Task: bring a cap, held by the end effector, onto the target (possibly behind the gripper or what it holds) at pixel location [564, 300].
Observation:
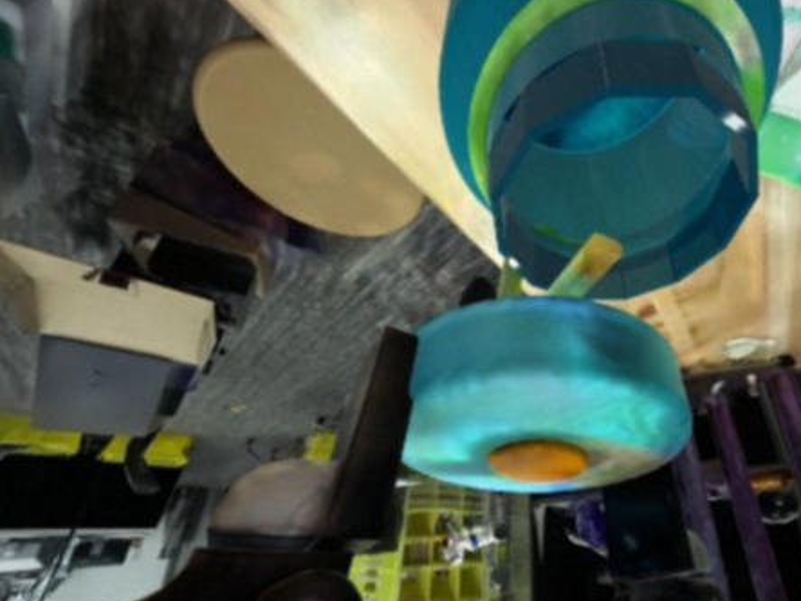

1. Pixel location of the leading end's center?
[537, 389]
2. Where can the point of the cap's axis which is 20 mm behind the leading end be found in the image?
[539, 466]
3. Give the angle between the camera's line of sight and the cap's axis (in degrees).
59°
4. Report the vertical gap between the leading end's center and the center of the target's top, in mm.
29 mm
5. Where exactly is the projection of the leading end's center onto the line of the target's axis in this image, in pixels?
[571, 391]
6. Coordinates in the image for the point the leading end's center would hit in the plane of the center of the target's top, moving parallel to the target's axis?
[535, 298]
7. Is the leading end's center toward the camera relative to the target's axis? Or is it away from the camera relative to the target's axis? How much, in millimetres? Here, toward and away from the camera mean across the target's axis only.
toward, 2 mm
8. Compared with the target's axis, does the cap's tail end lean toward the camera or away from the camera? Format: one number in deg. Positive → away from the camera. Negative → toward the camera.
-8
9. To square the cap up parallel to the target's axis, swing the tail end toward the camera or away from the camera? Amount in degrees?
away, 8°
